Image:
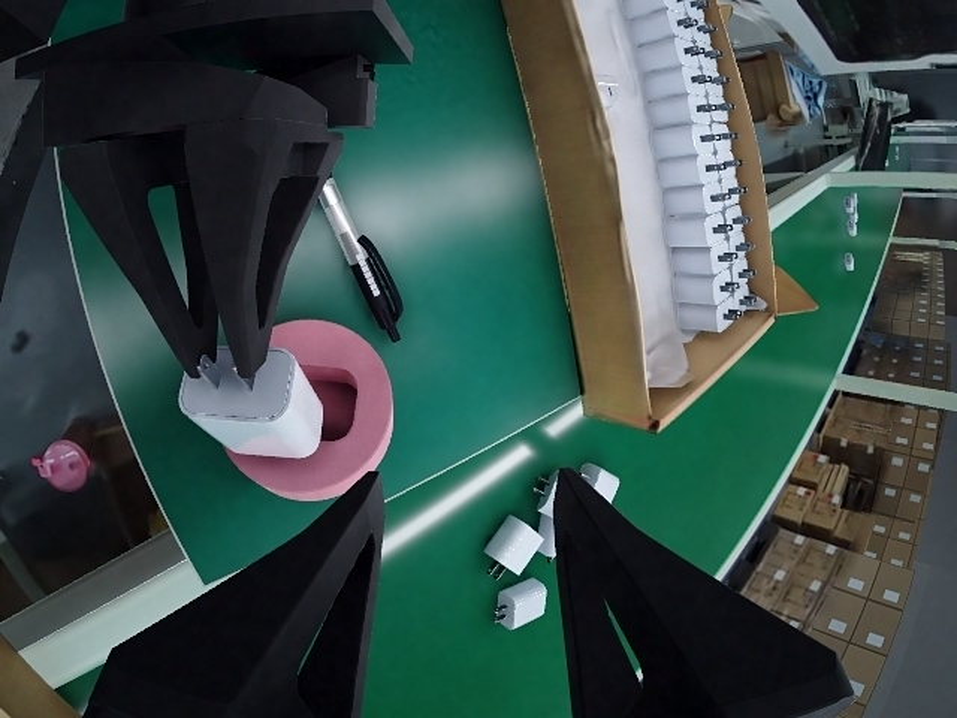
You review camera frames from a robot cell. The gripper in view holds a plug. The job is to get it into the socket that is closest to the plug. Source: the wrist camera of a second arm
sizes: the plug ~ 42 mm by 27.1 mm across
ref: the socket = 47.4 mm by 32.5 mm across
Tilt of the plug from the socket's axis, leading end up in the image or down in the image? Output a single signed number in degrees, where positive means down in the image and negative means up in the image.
+1

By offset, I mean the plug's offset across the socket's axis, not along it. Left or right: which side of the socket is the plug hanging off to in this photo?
left

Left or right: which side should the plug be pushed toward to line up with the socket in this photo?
right

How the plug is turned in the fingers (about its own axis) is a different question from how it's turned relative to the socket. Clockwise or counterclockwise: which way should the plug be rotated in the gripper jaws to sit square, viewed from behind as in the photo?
Clockwise

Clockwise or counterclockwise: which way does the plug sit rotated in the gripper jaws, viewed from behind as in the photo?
Counterclockwise

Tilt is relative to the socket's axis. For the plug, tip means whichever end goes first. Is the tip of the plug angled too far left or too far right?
Too far right

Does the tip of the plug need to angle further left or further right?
Further left

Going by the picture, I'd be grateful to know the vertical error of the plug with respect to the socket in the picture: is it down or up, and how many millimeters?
Down, 12.5 mm

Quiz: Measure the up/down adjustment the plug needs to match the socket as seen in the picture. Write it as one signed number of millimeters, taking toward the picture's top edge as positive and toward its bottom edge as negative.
+12.5 mm
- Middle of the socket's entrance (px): x=300, y=400
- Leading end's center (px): x=273, y=424
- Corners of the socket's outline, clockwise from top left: x=255, y=359, x=360, y=369, x=351, y=443, x=241, y=431
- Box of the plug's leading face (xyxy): [226, 392, 323, 458]
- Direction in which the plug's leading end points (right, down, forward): [-0.07, 0.44, 0.89]
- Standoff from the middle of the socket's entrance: 3.5 mm
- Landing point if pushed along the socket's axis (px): x=275, y=427
